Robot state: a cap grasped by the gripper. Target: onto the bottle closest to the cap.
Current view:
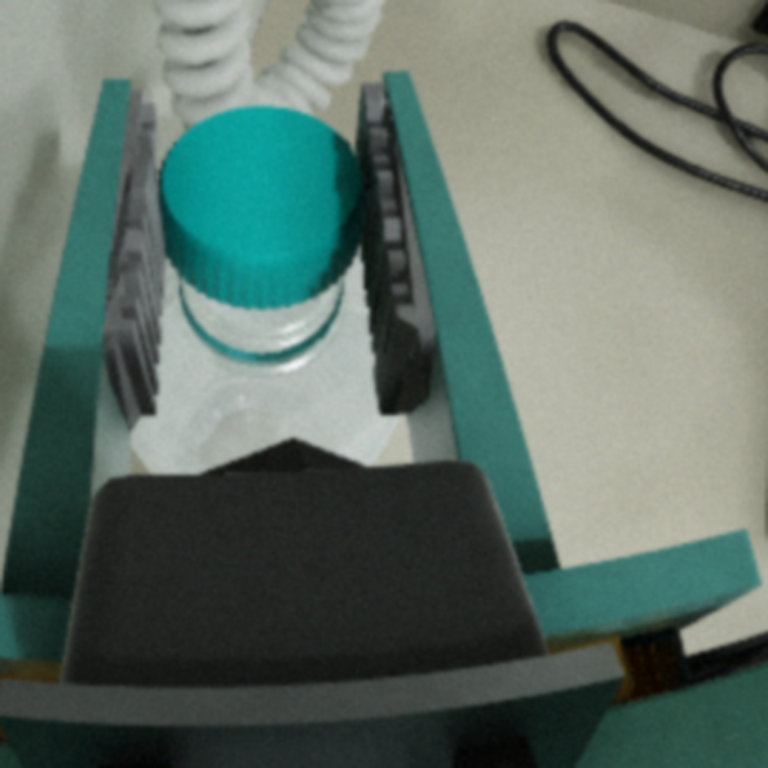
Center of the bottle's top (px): (261, 258)
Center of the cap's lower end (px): (261, 224)
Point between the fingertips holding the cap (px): (257, 136)
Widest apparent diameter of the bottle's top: 166 px
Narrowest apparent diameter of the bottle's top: 150 px
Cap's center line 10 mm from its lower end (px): (261, 183)
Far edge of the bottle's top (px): (264, 184)
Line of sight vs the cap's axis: 38 degrees
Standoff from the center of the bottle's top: 10.2 mm
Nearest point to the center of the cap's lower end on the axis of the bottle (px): (262, 235)
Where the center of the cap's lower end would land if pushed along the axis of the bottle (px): (260, 248)
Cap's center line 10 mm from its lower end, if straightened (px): (262, 197)
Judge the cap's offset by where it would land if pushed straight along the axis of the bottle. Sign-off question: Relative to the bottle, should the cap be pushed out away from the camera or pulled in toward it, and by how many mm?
In toward the camera, 1.8 mm
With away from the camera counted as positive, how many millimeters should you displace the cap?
-1.8 mm
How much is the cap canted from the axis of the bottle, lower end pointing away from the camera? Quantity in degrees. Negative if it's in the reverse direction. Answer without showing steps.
-14
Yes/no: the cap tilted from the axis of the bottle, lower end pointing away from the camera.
No
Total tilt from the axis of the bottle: 14 degrees
